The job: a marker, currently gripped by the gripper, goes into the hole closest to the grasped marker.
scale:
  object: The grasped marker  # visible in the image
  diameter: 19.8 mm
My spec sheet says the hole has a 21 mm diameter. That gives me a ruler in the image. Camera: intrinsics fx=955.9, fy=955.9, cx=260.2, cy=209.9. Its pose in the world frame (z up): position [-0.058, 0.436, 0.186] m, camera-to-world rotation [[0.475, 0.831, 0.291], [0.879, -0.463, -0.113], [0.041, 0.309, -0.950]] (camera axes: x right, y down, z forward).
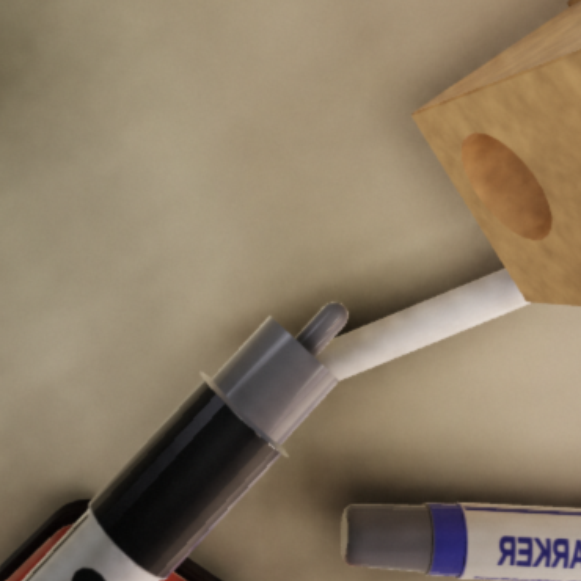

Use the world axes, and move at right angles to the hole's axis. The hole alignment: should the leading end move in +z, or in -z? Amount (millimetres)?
+z, 5.5 mm

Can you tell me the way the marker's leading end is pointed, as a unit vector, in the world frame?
[-0.25, 0.93, -0.28]

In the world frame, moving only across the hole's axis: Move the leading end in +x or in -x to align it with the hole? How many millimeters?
-x, 3.1 mm

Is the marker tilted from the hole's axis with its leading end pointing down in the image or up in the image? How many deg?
up, 11.4°

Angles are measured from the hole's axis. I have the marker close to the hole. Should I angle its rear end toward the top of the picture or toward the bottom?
Top

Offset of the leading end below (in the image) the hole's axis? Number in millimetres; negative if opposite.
0.3

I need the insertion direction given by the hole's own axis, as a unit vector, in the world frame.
[0.00, 0.93, -0.36]

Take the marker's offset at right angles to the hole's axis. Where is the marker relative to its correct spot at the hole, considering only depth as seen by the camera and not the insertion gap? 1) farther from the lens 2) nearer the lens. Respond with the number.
1

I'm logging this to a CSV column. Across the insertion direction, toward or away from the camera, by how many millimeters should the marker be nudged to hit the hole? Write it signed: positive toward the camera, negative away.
6.7

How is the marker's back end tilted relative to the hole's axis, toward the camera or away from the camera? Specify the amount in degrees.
away, 10.3°

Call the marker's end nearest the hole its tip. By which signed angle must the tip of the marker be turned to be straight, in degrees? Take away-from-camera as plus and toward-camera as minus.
+10.3°
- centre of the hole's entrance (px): [504, 187]
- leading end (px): [343, 305]
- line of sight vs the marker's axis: 86.0°
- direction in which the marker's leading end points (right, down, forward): [0.68, -0.73, 0.08]
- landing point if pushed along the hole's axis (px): [491, 198]
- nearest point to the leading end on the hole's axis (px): [351, 297]
